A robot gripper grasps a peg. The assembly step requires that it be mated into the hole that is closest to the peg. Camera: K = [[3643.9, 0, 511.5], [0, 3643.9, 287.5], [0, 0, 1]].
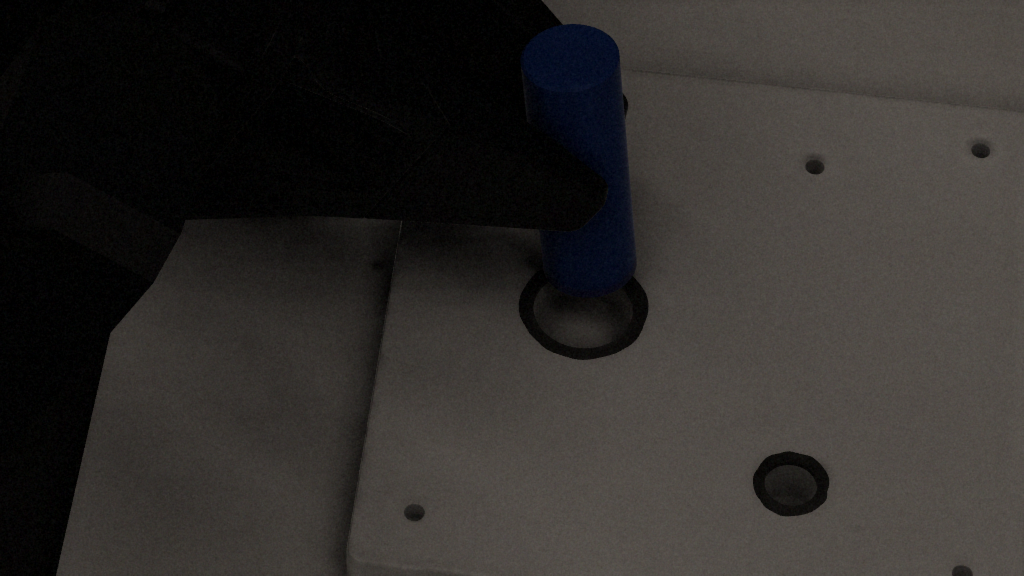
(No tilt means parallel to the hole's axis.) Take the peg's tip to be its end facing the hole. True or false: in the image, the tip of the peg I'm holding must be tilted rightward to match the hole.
False
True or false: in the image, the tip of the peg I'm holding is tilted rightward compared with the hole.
True
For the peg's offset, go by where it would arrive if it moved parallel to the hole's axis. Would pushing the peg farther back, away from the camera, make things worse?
Yes
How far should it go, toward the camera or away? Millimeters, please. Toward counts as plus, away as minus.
+7 mm
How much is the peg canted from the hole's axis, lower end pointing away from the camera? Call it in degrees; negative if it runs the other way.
-5.5
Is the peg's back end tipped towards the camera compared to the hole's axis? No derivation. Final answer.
No
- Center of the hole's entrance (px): (583, 308)
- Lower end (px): (590, 265)
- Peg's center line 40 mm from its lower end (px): (573, 97)
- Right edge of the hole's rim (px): (633, 312)
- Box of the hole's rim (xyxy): [534, 269, 632, 347]
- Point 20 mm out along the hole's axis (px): (589, 235)
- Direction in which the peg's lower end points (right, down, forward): [0.08, 0.69, 0.72]
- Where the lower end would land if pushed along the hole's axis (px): (589, 274)
